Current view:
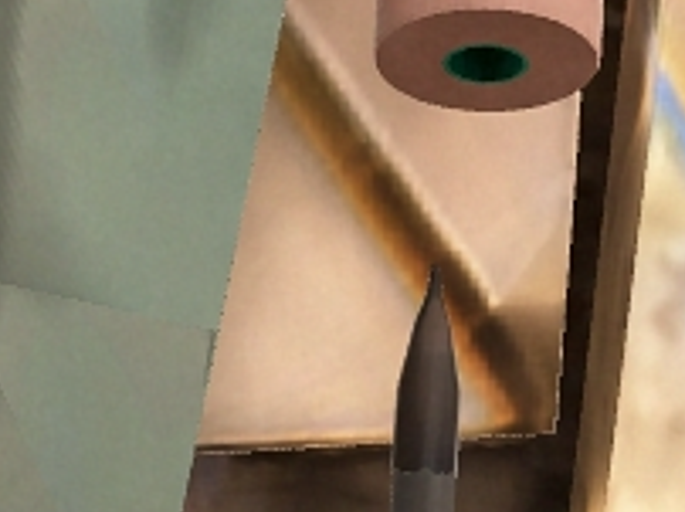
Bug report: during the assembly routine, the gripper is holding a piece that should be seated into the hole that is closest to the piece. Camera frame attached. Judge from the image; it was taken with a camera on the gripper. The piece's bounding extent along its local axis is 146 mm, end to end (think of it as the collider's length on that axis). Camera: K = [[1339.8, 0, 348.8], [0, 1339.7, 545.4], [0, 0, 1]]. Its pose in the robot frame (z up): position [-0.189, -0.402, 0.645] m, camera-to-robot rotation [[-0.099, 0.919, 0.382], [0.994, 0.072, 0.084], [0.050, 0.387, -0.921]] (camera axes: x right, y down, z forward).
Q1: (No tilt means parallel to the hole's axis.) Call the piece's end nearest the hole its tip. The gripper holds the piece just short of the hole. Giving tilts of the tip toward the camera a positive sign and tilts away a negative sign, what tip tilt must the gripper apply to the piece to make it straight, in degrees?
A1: -3°
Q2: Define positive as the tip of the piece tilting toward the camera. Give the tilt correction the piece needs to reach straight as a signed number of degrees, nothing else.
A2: -3
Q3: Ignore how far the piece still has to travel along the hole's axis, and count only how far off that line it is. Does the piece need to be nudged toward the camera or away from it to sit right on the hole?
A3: Toward it
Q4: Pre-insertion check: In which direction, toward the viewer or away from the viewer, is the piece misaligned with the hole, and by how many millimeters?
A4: Away from the viewer, 3.4 mm
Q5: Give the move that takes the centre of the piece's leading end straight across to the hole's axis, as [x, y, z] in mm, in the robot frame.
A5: [-1.9, 4.0, 3.5]
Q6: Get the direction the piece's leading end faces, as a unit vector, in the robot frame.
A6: [-0.91, -0.01, -0.42]
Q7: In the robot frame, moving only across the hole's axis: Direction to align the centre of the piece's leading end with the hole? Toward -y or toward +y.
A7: +y
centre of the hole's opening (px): [485, 64]
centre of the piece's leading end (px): [435, 265]
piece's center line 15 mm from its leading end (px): [428, 391]
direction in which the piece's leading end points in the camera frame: [0.06, -1.00, 0.04]
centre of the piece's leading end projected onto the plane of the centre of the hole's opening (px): [446, 76]
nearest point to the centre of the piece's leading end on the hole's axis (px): [474, 257]
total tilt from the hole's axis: 3°
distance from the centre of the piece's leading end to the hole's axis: 5.7 mm
